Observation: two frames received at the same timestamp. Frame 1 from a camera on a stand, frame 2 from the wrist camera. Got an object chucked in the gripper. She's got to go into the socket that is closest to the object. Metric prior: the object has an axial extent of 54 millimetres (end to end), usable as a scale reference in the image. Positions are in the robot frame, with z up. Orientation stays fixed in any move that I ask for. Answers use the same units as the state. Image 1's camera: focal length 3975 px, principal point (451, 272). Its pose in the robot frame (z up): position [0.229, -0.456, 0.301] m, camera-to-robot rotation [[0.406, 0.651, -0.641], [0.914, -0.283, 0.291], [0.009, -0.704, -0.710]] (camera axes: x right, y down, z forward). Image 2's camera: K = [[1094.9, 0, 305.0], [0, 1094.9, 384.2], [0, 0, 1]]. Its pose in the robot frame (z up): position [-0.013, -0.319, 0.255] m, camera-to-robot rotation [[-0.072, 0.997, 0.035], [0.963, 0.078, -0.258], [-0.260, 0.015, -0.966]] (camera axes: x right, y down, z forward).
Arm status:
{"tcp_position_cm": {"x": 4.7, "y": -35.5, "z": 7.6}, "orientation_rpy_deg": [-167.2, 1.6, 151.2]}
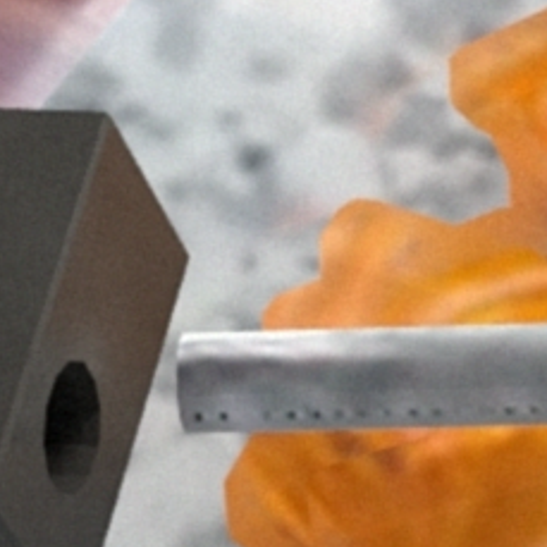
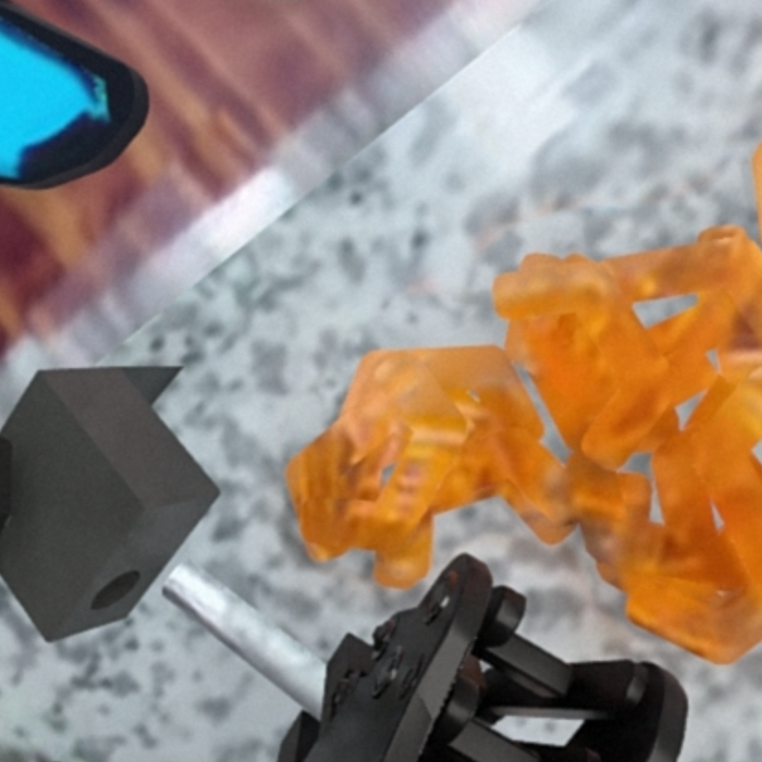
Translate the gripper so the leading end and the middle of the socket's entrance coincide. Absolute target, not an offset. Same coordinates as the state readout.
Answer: {"x": 5.0, "y": -36.5, "z": 7.9}
